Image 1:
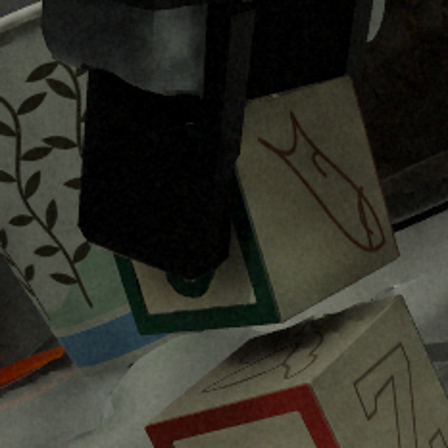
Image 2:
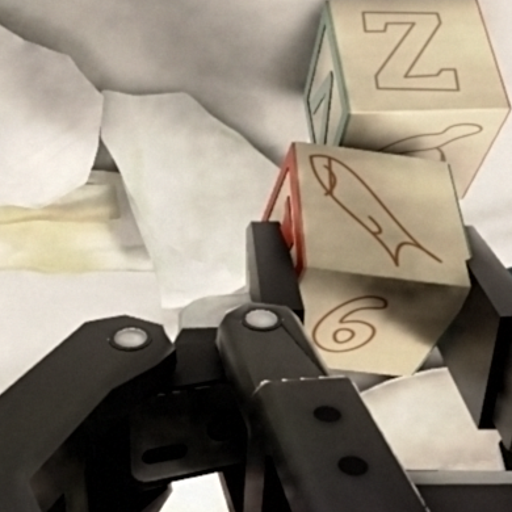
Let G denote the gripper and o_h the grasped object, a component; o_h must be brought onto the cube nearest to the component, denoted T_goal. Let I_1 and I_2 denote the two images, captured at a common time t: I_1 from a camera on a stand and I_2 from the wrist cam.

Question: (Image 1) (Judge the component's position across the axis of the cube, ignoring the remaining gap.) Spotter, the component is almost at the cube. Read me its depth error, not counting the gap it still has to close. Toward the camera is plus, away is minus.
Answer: -13 mm
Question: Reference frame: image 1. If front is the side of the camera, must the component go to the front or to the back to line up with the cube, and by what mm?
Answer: To the front, 13 mm.
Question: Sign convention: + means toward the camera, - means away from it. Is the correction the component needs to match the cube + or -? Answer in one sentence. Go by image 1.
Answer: The correction is +.
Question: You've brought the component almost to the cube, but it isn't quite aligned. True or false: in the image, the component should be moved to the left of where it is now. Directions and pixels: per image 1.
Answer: True
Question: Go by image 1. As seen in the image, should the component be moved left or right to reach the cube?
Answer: Left
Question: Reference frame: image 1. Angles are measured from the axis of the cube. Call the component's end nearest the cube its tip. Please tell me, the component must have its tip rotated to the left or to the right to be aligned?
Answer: To the right.
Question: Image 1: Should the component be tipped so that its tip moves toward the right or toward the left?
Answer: Its tip should move toward the right.
